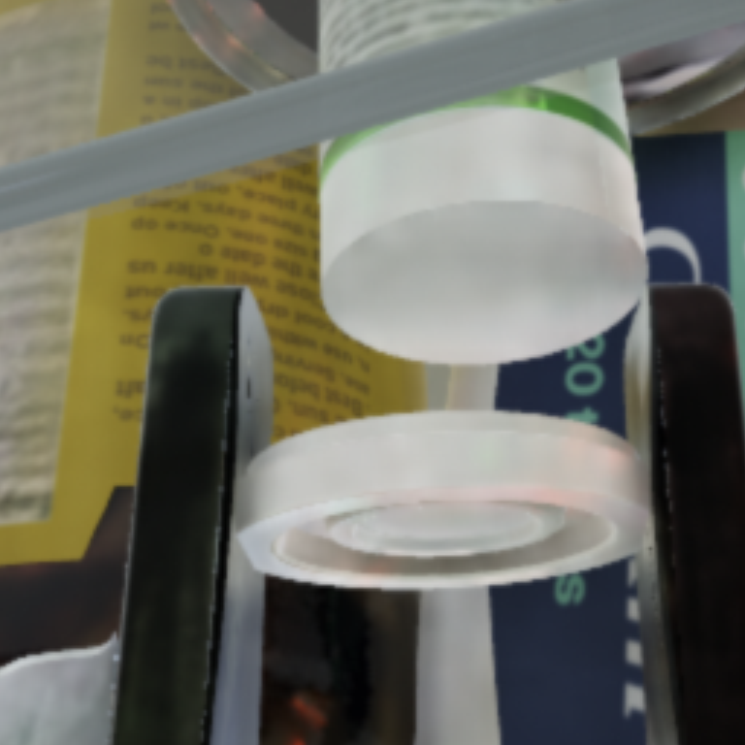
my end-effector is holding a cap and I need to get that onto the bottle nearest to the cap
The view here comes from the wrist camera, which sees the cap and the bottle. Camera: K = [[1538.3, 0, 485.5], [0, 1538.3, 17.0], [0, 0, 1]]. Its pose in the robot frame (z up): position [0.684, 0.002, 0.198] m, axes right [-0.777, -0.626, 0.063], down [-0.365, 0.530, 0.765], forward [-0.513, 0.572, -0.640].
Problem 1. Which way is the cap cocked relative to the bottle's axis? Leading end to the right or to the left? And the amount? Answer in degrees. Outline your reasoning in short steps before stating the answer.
Leading end at (443, 469)
10 mm back along its center line: (447, 600)
If it were straight, that would be at (449, 595)
The difference has a component of 2.8 px to the left
At about 13.12 px/mm, that's 2.8 / 13.12 = 0.2 mm
Its back end leans asin(0.2 / 10) = 1° that way, so its leading end points to the right
Answer: right, 1 deg
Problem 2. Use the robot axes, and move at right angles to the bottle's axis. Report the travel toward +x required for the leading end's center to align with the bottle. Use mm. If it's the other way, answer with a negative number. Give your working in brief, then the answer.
Move to the right ≈ 4.4 mm, along [-0.77, -0.64, 0.00]
Move away from the viewer ≈ 2.3 mm, along [-0.64, 0.77, 0.00]
x: 4.4 × -0.77 + 2.3 × -0.64 = -4.9 mm
Answer: -4.9
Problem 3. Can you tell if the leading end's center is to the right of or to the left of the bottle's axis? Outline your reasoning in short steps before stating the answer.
Leading end at (443, 469), bottle at (485, 290)
Gap along the axis ≈ 17.3 mm
Pushed straight on, it lands at (434, 280)
Its miss has a component of 50.4 px to the left
Scale that way ≈ 11.38 px/mm
Offset = 50.4 / 11.38 = 4.4 mm
Answer: left
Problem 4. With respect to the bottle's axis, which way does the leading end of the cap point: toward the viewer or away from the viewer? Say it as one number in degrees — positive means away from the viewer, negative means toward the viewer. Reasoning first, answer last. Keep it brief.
If it were straight, the cap would be seen about 66° from end-on
It's seen about 75° from end-on
Its back end leans 75 - 66 = 9° away from the viewer, so its leading end points toward the viewer
Answer: -9
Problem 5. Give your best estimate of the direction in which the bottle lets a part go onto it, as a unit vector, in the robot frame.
[0.00, 0.00, -1.00]
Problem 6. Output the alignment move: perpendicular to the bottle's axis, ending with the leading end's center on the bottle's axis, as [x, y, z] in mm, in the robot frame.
[-4.9, -1.0, 0.0]
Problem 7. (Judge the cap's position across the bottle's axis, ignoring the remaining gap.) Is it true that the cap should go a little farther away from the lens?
Yes
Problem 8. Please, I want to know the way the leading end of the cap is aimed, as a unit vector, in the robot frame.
[0.07, -0.12, -0.99]
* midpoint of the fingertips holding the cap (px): (443, 310)
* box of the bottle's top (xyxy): [321, 199, 649, 367]
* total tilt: 8 deg
